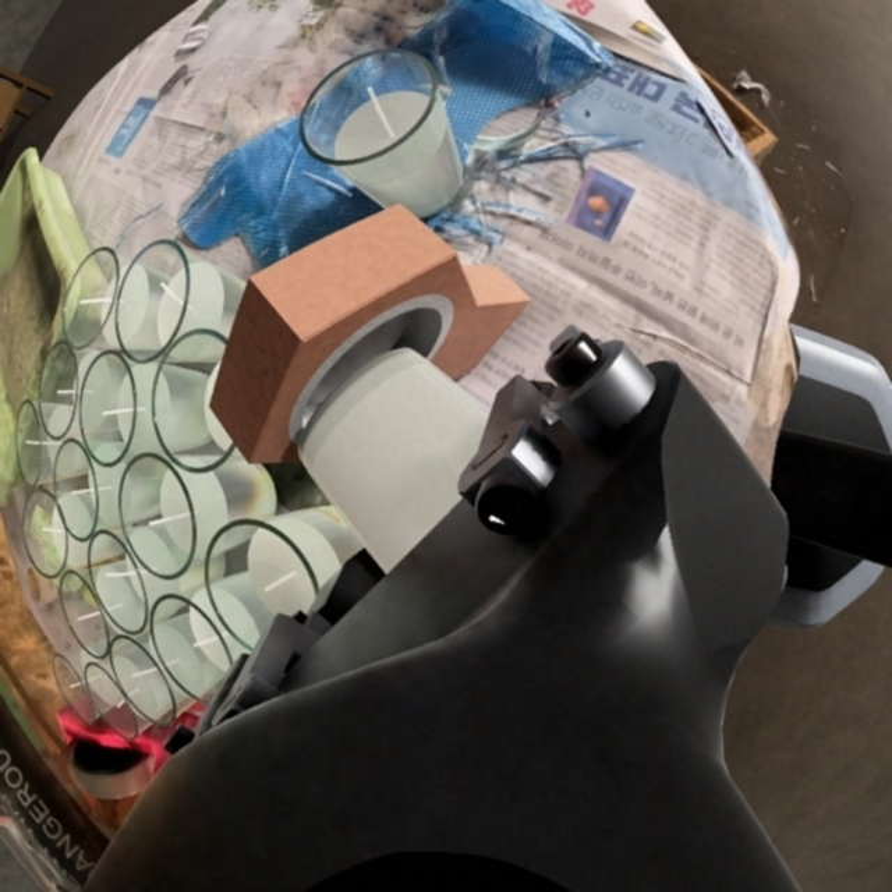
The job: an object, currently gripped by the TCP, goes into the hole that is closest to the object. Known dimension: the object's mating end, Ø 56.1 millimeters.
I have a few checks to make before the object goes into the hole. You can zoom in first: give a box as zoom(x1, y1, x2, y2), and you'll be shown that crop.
zoom(190, 230, 490, 530)
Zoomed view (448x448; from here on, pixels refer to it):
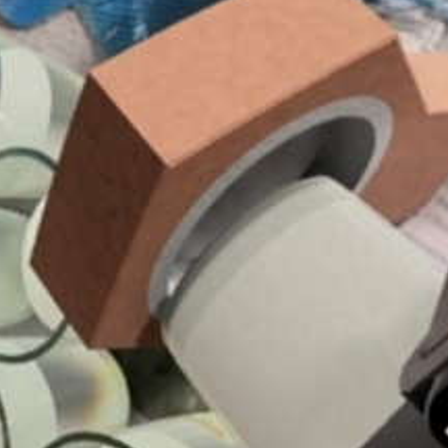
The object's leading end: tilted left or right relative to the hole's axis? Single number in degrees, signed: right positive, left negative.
-2
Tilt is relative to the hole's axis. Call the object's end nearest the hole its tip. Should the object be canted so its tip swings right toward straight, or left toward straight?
Right
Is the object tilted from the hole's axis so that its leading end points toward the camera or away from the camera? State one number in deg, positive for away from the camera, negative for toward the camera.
-1
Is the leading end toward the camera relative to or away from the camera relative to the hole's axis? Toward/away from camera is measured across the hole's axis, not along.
away
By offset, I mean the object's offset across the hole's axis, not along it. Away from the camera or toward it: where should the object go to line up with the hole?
Toward it
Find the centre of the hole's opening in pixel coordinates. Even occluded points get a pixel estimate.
(276, 217)
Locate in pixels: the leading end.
(248, 260)
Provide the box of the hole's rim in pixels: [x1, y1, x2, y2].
[168, 115, 376, 308]
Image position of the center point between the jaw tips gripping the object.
(379, 378)
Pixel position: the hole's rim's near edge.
(244, 171)
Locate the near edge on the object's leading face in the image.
(216, 231)
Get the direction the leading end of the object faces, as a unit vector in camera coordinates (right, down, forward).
[-0.69, -0.71, 0.12]
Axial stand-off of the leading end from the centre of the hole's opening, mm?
2 mm
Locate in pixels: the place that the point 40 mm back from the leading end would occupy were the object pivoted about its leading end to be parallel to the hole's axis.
(364, 392)
